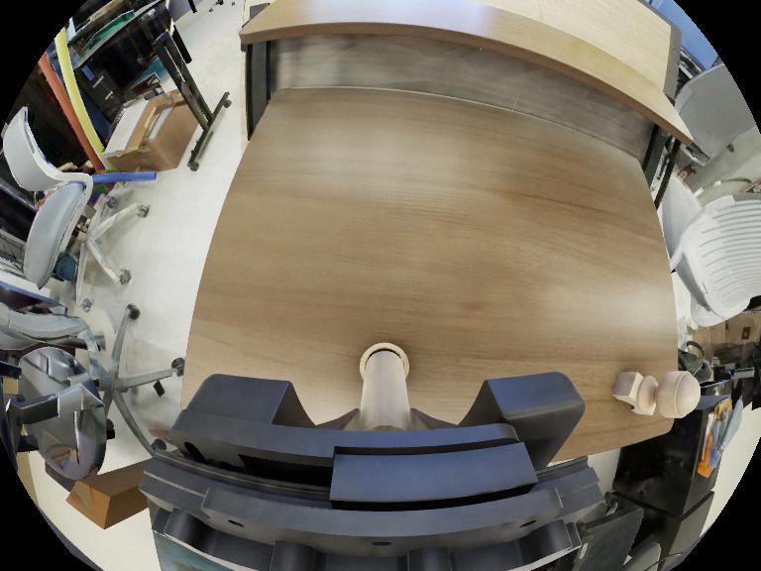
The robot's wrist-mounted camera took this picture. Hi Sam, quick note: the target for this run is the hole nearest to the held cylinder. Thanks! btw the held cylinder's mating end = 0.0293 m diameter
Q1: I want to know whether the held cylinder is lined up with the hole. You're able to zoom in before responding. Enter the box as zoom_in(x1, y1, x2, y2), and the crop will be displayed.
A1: zoom_in(310, 260, 490, 440)
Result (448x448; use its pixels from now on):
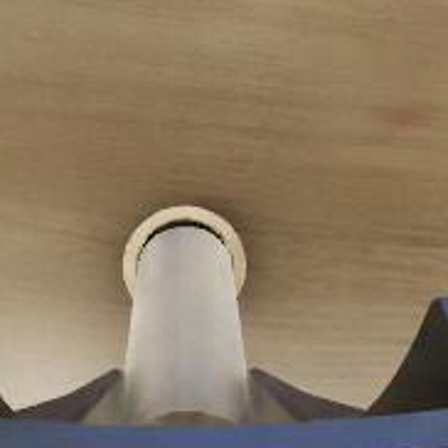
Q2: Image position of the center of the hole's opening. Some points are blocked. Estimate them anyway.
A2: (184, 266)
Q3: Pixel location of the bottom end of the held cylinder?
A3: (185, 267)
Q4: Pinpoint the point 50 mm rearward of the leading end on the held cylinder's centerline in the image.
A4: (186, 358)
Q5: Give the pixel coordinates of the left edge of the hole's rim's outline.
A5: (135, 266)
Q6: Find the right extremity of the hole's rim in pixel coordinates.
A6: (234, 266)
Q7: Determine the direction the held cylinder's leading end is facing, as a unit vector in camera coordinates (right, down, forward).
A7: [0.01, -0.19, 0.98]
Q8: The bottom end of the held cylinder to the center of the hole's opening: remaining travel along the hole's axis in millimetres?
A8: Unclear when looking along the axis: probably 0 to 19 mm. A look from the side would settle it.
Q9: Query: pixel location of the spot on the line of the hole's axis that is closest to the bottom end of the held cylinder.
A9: (185, 267)
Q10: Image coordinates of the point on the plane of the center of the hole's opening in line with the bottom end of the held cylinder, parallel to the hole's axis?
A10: (184, 266)
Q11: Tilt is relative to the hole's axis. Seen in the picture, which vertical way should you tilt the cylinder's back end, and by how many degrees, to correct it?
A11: Up, 26°
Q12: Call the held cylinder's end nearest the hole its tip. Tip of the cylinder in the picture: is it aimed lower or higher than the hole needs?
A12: higher
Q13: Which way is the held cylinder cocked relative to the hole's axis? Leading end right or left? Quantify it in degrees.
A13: right, 1°
